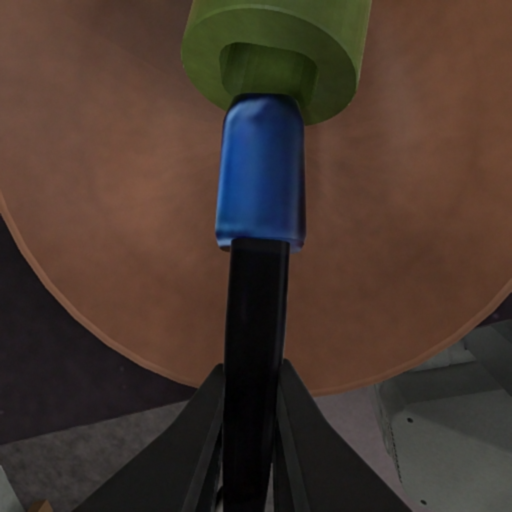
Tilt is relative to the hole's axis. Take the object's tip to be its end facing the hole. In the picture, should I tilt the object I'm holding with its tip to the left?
No

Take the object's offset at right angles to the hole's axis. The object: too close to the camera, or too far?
Too far

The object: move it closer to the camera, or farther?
Closer

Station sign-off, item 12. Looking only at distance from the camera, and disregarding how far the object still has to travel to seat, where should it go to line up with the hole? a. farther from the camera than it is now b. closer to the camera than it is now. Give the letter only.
b
